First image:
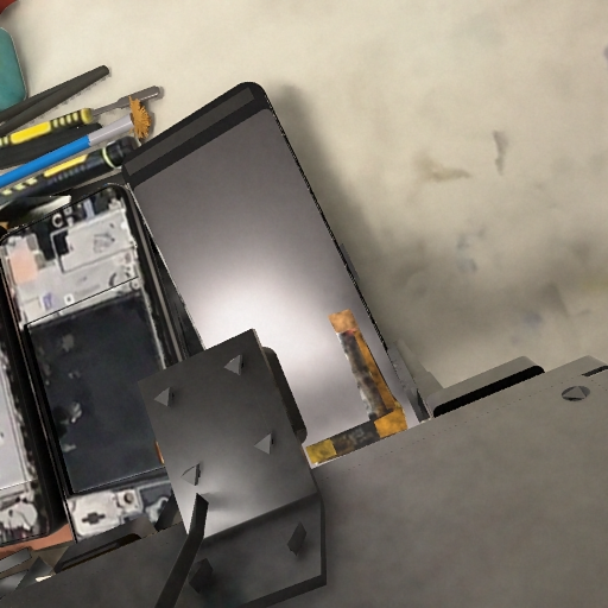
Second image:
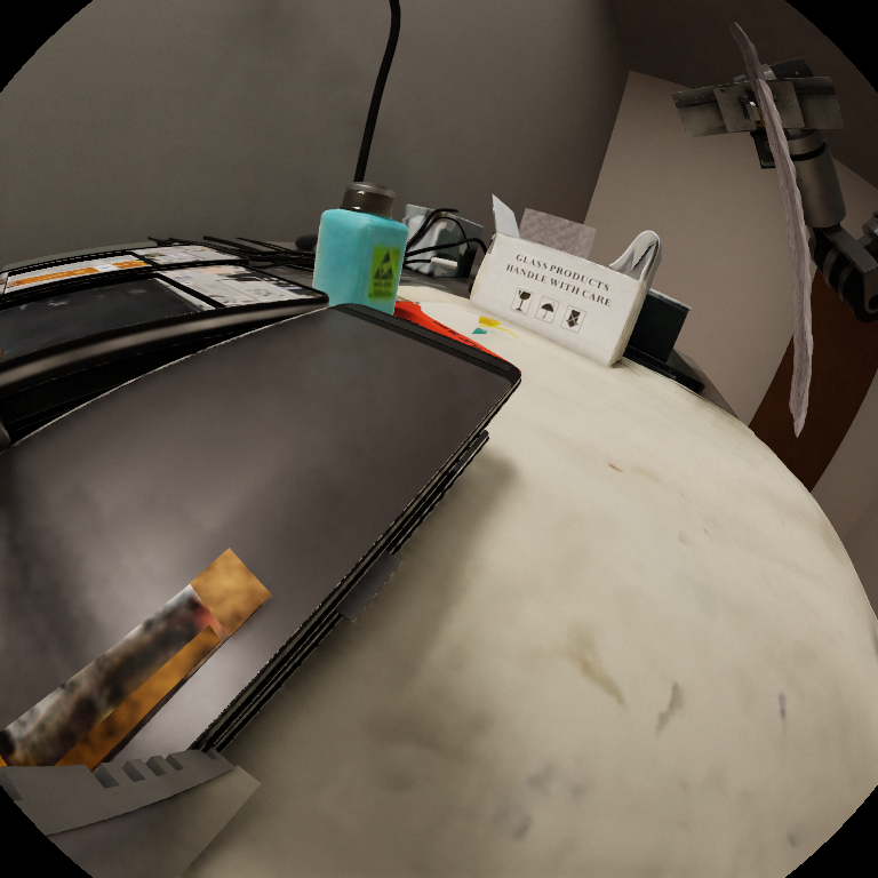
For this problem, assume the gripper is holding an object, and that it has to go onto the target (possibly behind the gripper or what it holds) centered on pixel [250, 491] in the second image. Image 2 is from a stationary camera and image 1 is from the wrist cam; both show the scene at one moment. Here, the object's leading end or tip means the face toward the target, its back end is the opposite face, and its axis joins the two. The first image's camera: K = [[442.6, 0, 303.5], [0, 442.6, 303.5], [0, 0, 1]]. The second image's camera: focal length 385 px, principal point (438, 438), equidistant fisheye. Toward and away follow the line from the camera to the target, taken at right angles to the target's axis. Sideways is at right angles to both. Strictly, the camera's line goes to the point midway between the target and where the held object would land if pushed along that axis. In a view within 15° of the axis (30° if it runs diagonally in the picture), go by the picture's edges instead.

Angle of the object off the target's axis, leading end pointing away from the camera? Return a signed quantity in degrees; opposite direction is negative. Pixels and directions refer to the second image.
4
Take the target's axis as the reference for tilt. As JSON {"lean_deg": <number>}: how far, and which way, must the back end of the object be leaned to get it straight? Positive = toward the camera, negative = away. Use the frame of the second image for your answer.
{"lean_deg": -4}
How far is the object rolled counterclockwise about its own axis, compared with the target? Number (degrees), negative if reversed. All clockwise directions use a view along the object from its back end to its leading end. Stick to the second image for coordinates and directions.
-1
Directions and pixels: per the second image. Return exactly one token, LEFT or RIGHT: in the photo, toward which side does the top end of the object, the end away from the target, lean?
LEFT
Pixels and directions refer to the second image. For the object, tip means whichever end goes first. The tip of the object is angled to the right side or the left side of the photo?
It is angled to the right side.
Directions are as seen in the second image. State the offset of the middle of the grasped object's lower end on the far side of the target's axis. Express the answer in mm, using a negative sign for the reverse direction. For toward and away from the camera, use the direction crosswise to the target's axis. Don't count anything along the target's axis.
4
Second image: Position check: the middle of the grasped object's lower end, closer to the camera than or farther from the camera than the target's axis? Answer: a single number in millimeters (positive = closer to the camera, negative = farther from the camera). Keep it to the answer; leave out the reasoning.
-4
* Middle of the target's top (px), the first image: (280, 292)
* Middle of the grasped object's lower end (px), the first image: (264, 290)
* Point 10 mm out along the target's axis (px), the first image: (273, 291)
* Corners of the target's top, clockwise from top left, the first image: (158, 189), (280, 113), (425, 414), (280, 472)
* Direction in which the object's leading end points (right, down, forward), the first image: [0.21, -0.08, 0.97]
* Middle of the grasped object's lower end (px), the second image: (246, 439)
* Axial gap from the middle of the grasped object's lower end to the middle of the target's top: 11 mm
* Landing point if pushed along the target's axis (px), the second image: (247, 480)
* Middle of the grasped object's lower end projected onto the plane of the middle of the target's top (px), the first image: (273, 291)
